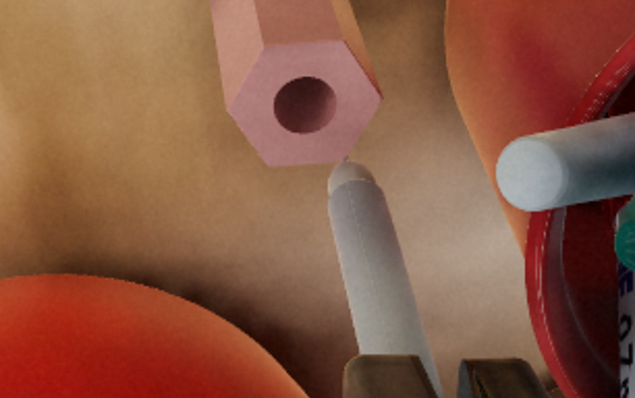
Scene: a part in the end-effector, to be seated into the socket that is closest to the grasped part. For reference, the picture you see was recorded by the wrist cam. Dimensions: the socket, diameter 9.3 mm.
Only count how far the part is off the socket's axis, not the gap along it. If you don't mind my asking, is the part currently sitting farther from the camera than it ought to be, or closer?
farther
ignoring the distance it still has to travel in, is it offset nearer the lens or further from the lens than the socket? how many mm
further from the lens, 8.0 mm
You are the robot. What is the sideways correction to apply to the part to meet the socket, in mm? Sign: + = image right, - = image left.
-3.6 mm
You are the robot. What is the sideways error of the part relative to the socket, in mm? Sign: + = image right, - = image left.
+3.6 mm
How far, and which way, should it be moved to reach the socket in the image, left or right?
3.6 mm left
